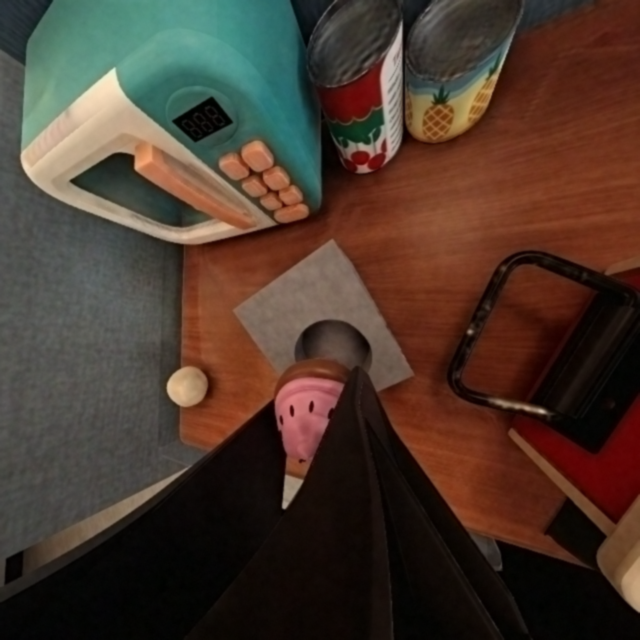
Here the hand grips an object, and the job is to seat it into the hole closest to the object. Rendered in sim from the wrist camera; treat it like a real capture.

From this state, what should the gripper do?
Swing the object's back end 9° nearer to the camera, pivoting on its leading end. Shift the object 0.6 cm nearer to the camera. Then guide it straight in.
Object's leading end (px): [327, 374]
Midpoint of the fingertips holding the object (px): [317, 386]
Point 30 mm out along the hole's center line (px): [326, 380]
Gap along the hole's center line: 1.3 cm
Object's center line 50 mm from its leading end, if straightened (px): [312, 436]
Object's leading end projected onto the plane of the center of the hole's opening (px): [330, 364]
